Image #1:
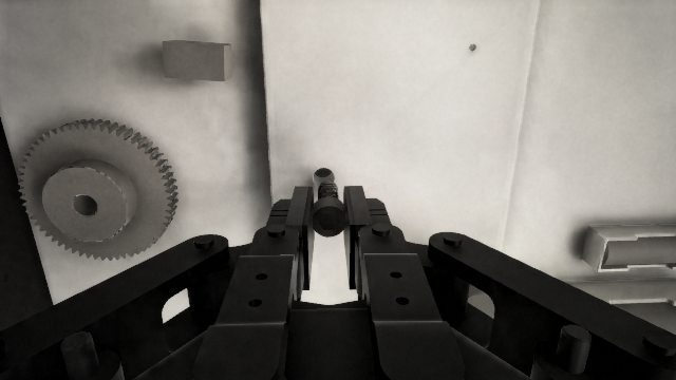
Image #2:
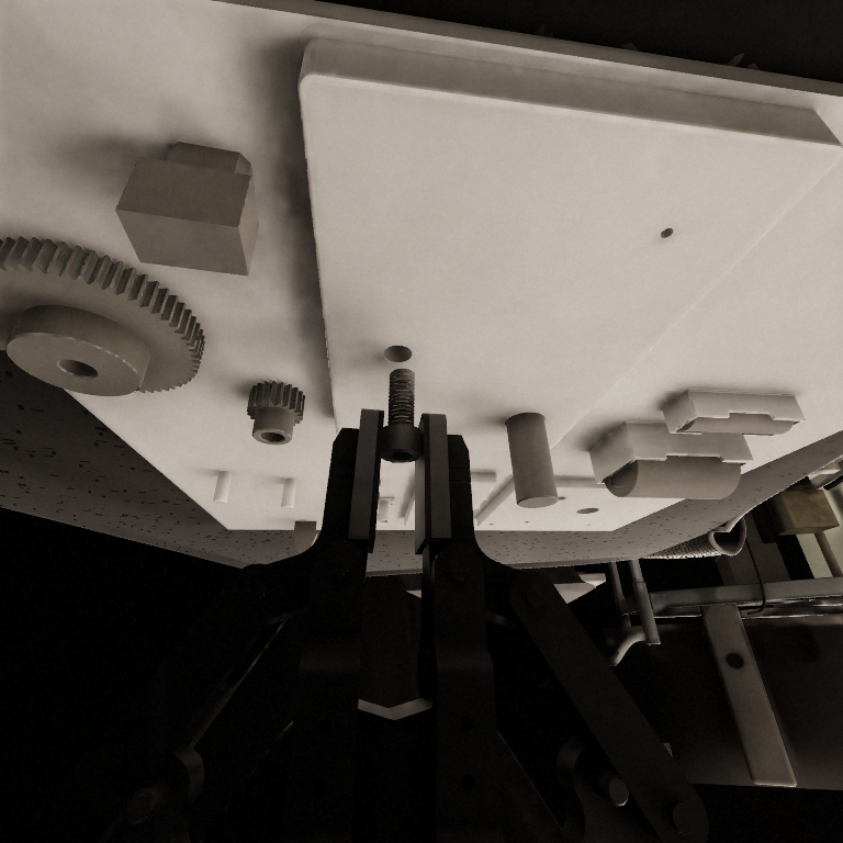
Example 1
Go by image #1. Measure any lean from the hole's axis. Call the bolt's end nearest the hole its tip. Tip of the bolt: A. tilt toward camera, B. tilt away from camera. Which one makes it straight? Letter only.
B
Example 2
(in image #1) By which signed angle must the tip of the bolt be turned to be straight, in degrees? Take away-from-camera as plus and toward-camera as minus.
+3°
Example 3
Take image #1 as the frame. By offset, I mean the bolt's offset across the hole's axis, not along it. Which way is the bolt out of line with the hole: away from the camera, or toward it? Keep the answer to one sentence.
It is out of line away from the camera.
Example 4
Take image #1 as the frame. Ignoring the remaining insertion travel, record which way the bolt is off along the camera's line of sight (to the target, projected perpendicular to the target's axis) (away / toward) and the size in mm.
Away, 3 mm
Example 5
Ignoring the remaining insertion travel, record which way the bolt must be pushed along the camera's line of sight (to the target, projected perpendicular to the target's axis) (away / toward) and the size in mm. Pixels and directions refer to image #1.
Toward, 3 mm
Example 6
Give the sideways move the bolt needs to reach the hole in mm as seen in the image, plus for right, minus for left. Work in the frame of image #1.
-1 mm
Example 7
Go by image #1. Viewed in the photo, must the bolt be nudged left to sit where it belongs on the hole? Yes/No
Yes
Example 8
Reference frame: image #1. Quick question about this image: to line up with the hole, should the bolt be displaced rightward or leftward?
It should be displaced leftward.
